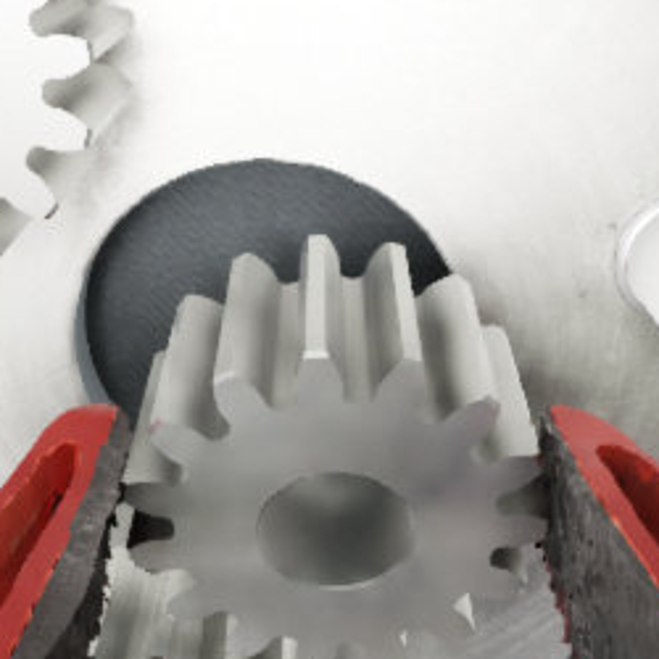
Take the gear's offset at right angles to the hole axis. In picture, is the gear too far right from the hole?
Yes
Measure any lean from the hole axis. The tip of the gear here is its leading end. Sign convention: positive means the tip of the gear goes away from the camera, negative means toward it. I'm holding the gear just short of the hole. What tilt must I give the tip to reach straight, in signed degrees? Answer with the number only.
6
